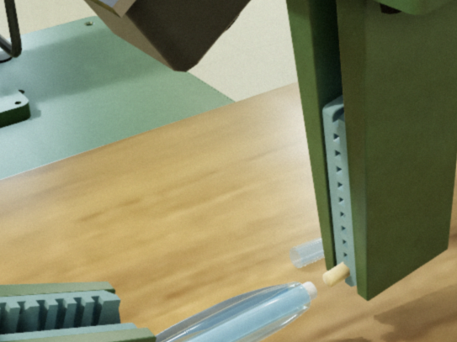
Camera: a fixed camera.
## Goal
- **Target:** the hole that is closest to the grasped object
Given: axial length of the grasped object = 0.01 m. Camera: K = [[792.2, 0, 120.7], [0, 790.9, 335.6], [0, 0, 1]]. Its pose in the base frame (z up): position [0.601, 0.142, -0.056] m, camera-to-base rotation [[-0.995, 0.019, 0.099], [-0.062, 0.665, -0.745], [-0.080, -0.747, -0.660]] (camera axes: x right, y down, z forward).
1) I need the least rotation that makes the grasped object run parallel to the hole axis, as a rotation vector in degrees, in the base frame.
[3, -5, -1]
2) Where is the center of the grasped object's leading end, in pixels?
(327,280)
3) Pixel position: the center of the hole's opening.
(312,289)
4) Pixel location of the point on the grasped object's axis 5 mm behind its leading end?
(344,270)
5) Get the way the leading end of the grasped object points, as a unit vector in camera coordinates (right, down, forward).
[-0.84, 0.51, -0.18]
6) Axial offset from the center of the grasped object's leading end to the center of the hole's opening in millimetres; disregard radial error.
2.9 mm
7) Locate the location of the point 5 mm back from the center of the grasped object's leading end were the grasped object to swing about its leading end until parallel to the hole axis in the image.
(344,271)
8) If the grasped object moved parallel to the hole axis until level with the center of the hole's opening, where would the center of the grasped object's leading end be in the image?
(316,286)
